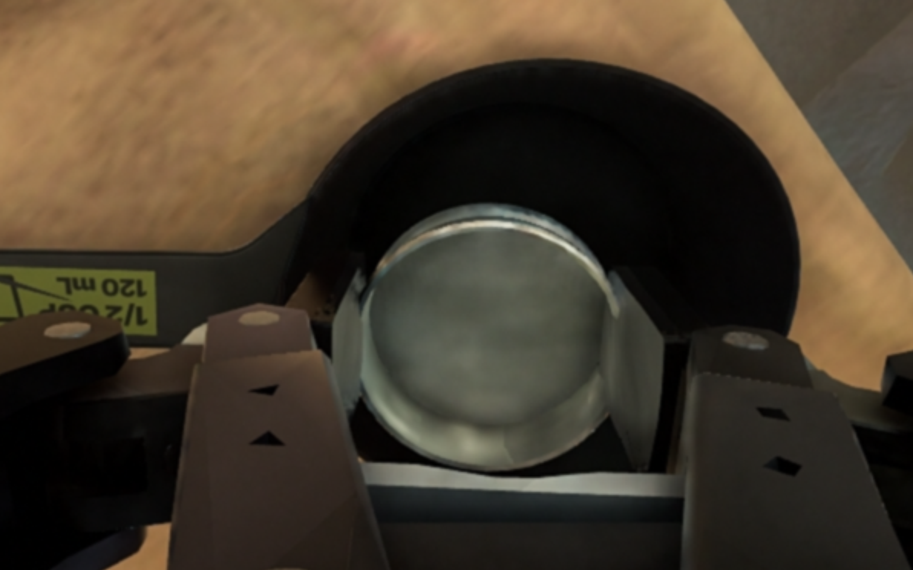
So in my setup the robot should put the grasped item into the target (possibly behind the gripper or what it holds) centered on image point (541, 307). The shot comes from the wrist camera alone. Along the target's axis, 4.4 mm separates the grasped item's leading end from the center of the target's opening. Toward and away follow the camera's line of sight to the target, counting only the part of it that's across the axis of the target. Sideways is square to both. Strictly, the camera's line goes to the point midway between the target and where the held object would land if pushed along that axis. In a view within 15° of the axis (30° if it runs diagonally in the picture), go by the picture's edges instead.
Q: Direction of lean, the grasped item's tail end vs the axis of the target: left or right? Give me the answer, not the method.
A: Left
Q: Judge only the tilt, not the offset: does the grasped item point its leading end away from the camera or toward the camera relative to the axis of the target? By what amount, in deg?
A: 3 degrees toward
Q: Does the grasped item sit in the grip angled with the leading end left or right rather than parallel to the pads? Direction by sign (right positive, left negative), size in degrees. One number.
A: +1
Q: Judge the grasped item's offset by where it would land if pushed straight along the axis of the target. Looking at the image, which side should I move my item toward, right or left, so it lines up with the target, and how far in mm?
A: Right, 9.0 mm
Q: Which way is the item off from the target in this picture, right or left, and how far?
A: Left, 9.0 mm
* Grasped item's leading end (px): (488, 320)
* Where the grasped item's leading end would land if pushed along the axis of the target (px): (485, 313)
